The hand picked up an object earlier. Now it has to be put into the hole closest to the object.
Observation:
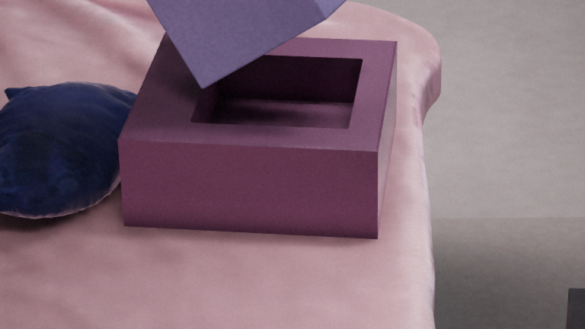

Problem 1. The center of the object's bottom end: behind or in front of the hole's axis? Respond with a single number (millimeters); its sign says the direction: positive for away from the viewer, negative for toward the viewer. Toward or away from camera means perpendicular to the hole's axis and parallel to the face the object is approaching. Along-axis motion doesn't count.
-1.3
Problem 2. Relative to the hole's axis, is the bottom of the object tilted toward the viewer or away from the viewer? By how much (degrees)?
Toward, 20°
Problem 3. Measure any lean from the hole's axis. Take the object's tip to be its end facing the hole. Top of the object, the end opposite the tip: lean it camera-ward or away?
Camera-ward
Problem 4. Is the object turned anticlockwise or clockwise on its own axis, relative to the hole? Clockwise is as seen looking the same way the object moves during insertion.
Clockwise
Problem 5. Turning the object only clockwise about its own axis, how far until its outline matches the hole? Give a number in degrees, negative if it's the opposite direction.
-8
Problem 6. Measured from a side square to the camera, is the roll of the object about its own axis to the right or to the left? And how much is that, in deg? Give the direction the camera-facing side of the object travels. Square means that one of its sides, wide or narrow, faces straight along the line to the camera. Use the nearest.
Left, 24°
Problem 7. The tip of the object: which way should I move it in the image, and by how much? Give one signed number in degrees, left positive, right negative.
30°
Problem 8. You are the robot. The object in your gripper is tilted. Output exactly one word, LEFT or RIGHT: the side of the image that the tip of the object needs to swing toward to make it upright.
LEFT
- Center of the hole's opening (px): (279, 89)
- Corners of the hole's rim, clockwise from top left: (215, 53), (363, 58), (348, 129), (189, 122)
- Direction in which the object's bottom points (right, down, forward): [0.52, 0.84, 0.14]
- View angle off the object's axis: 85°
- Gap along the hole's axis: 29.3 mm
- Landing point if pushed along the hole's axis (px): (288, 90)
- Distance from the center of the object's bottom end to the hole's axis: 4.7 mm
